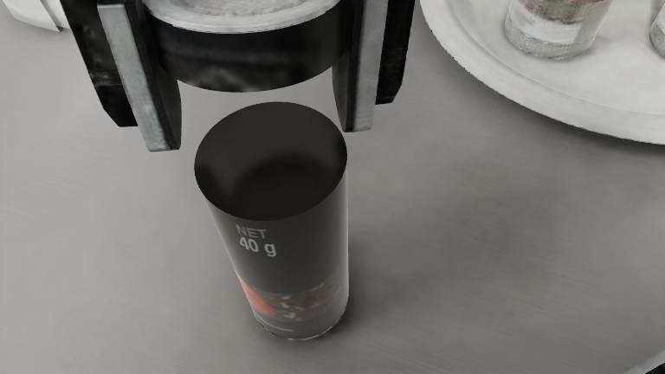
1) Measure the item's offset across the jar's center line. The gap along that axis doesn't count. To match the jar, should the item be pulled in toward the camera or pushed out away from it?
Pulled in
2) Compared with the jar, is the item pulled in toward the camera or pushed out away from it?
Pushed out
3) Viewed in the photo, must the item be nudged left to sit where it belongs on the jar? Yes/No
Yes
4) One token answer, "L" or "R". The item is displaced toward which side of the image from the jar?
R
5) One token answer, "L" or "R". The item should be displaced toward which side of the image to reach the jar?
L
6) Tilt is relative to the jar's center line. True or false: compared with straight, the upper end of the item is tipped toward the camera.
False
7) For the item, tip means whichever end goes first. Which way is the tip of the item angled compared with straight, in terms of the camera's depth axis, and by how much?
Toward the camera, 10°
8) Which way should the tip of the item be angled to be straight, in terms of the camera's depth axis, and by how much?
Away from the camera, 10°
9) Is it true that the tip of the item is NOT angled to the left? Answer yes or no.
no
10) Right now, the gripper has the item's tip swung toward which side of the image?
Left
